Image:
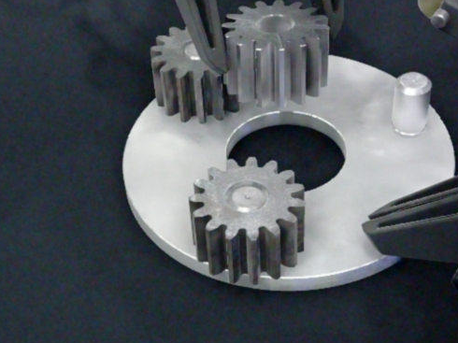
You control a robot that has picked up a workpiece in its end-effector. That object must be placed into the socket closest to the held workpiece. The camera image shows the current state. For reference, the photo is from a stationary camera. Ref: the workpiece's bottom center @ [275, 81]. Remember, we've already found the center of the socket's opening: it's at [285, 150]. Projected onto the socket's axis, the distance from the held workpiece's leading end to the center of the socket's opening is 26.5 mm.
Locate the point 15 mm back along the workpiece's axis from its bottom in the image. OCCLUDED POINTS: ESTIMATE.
[275, 48]
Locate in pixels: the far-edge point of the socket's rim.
[285, 111]
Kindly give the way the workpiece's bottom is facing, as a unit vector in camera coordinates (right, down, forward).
[0.07, 0.80, 0.59]
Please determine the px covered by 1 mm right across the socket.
2.4
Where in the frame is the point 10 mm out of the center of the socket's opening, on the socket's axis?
[285, 132]
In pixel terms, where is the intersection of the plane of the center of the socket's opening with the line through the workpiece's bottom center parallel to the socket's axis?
[276, 129]
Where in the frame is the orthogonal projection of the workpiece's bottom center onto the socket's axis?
[285, 101]
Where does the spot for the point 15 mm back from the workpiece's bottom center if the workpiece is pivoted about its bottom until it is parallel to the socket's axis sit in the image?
[275, 51]
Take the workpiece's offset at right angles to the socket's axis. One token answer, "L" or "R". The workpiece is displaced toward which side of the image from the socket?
L
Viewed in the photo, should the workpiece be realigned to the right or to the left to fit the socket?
Right
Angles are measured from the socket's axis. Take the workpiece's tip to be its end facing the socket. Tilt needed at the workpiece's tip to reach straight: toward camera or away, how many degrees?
Away, 8°
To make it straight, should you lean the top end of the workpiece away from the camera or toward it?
toward
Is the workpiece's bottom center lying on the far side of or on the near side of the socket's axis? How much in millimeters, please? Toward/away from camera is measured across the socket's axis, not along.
13.1 mm to the far side
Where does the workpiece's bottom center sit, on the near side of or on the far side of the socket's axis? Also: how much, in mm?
13.1 mm to the far side
